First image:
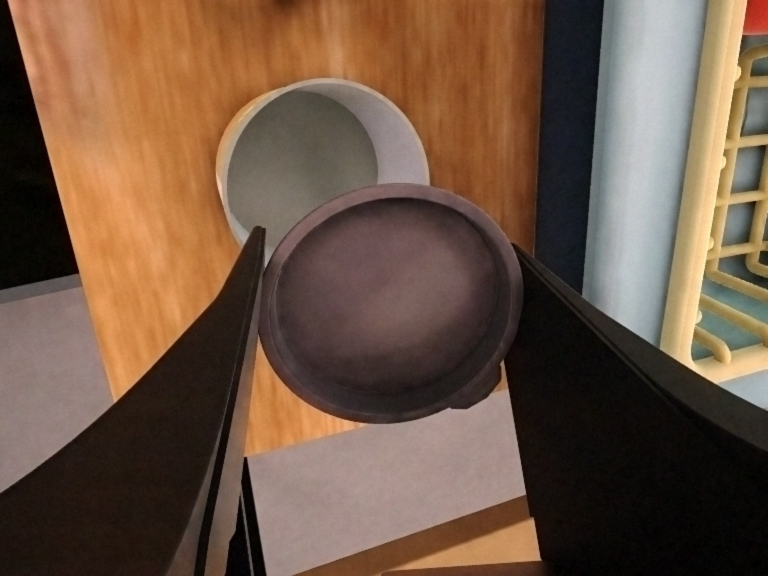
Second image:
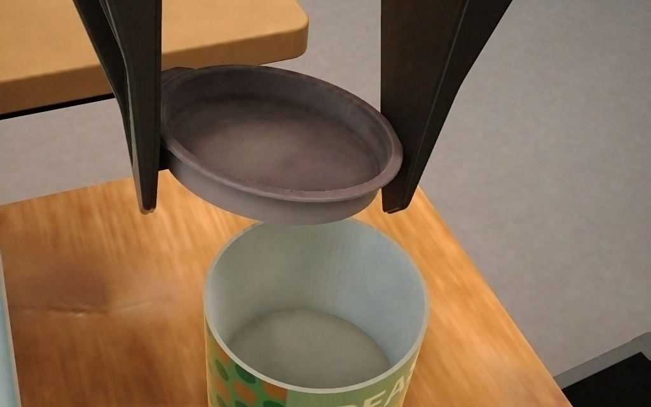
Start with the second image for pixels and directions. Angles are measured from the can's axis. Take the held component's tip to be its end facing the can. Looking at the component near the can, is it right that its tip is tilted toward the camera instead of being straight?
Yes
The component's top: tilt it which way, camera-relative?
Toward the camera.
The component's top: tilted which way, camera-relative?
Away from the camera.
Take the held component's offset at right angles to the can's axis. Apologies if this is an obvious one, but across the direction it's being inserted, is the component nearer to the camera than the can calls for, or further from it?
further
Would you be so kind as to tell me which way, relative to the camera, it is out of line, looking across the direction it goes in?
Away from the camera
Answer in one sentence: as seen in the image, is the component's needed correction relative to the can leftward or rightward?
Its needed correction is rightward.
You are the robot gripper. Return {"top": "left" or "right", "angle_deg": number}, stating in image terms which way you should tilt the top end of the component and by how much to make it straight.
{"top": "left", "angle_deg": 8}
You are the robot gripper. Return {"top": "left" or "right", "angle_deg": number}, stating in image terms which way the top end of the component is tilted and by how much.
{"top": "right", "angle_deg": 8}
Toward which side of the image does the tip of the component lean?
Left
